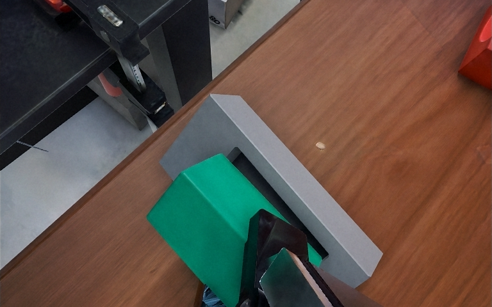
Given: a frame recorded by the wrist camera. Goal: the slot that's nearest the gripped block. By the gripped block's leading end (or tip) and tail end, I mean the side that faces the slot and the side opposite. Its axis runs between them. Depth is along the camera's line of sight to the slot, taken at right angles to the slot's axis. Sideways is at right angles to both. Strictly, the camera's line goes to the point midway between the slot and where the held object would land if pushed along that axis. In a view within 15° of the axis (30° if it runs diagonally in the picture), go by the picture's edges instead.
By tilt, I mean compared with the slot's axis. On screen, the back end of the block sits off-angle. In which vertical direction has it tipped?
Down
